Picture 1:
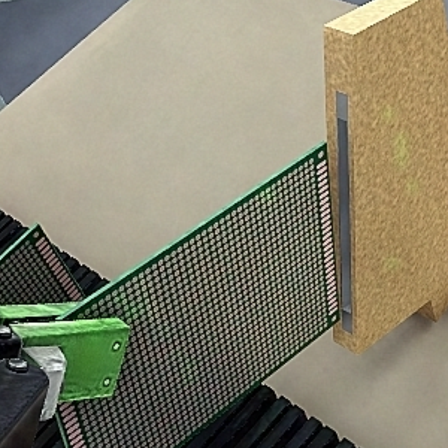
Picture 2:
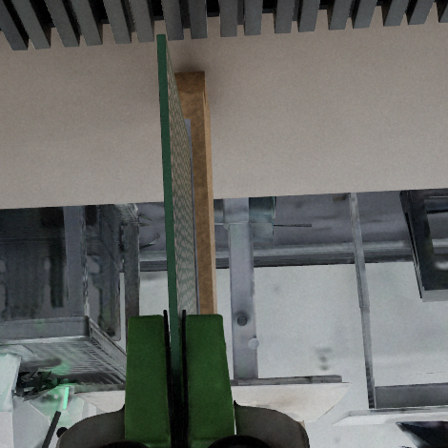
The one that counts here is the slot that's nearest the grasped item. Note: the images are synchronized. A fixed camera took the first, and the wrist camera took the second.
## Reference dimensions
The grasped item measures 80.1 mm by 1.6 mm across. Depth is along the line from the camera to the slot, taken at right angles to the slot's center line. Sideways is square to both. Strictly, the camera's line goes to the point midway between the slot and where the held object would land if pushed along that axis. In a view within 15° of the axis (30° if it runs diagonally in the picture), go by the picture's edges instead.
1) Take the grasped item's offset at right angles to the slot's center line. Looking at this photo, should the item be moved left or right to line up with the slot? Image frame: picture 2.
It should be moved left.
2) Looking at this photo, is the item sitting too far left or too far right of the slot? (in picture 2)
It's sitting too far right.
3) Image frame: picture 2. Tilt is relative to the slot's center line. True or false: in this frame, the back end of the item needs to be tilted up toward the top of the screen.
False
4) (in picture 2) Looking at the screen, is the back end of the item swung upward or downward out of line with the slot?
upward
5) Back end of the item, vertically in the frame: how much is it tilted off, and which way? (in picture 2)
3°, up
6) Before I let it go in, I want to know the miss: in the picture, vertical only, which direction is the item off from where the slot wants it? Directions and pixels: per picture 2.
Up
